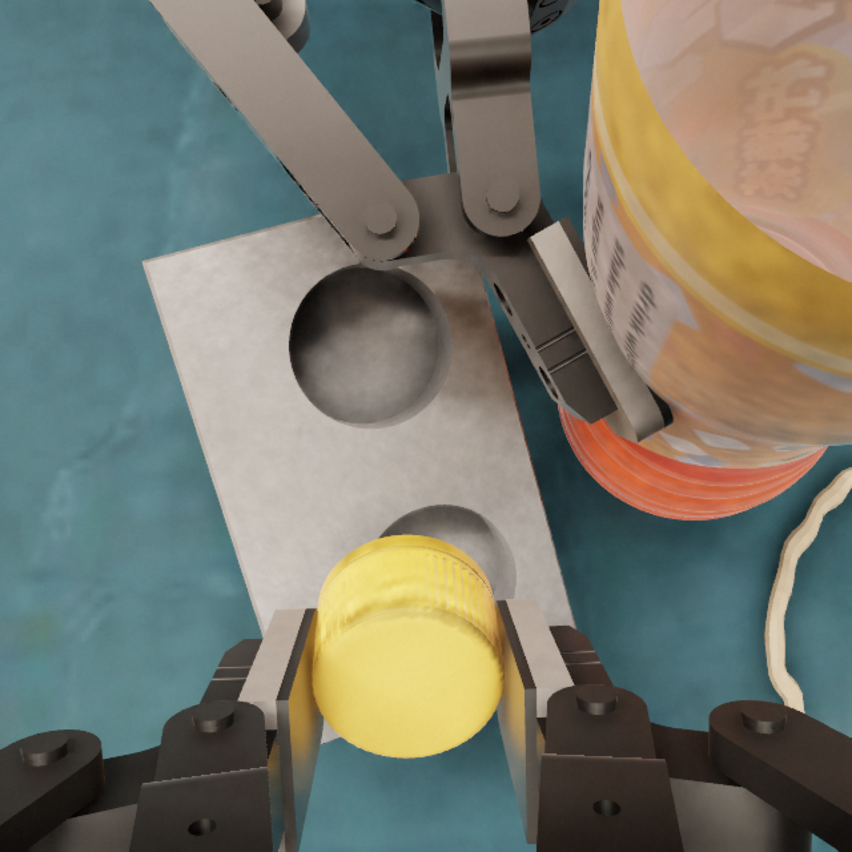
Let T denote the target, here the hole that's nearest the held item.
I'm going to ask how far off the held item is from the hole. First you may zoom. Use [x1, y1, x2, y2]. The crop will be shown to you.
[80, 350, 560, 830]
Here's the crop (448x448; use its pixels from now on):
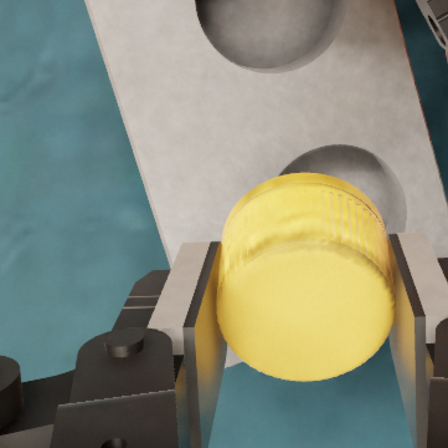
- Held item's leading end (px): [304, 244]
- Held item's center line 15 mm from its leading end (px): [305, 295]
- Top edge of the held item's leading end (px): [304, 172]
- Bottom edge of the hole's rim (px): [336, 290]
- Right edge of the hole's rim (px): [406, 213]
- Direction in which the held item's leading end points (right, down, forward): [-0.04, -0.40, 0.92]
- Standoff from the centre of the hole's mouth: 31 mm
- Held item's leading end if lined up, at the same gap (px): [373, 259]
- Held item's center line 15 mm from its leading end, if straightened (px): [321, 269]
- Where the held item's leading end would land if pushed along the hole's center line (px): [276, 204]
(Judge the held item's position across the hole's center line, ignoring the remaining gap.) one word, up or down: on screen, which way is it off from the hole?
up
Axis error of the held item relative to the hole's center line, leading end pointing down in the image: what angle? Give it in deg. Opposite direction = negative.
-18
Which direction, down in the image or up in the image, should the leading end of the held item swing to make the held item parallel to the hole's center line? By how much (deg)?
18° down
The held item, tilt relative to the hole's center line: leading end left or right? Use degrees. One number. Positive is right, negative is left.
10
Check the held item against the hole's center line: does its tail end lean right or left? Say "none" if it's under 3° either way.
Left
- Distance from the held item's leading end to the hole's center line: 14 mm
